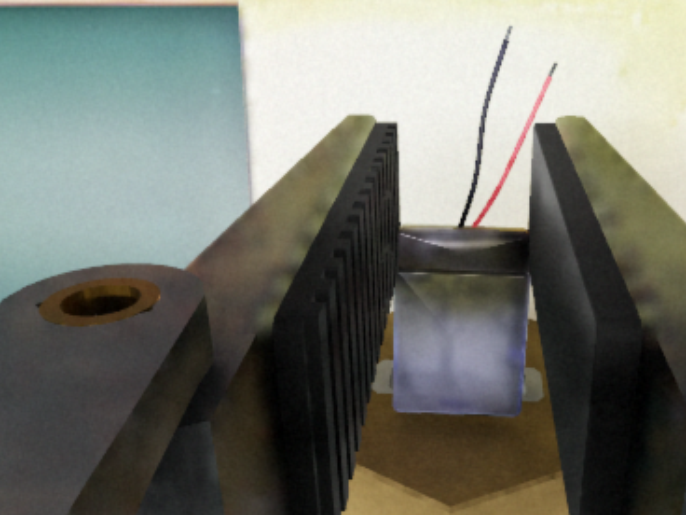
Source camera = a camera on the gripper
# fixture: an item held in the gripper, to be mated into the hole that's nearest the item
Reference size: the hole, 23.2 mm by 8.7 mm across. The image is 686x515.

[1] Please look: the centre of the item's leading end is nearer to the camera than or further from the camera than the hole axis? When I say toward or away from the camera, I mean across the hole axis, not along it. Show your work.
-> Leading end at [456, 409], hole at [457, 380]
Gap along the axis ≈ 1.7 mm
Pushed straight in, it lands at [456, 418]
Its miss has a component of 38.5 px nearer to the camera
Scale that way ≈ 3.36 px/mm
Offset = 38.5 / 3.36 = 11.5 mm
Answer: Nearer
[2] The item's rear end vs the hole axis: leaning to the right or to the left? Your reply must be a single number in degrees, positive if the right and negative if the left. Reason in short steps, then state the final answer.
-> Leading end at [456, 409]
50 mm back along its center line: [471, 75]
If it were straight, that would be at [474, 82]
The difference has a component of 3.4 px to the left
At about 7.6 px/mm, that's 3.4 / 7.6 = 0.4 mm
Its rear end leans asin(0.4 / 50) = 0° that way
Answer: 0
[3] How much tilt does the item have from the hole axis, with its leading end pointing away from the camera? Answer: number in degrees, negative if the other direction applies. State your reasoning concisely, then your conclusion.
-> If it were straight, the item would be seen about 56° from end-on
It's seen about 64° from end-on
Its rear end leans 64 - 56 = 8° further from the camera, so its leading end points nearer to the camera
Answer: -8
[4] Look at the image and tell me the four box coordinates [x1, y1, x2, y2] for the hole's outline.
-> [387, 363, 526, 397]
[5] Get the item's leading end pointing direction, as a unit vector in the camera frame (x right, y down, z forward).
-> [-0.04, 0.94, 0.33]
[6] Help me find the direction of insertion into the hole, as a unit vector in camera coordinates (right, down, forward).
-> [-0.04, 0.88, 0.46]
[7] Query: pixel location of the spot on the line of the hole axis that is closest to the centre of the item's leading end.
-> [458, 371]
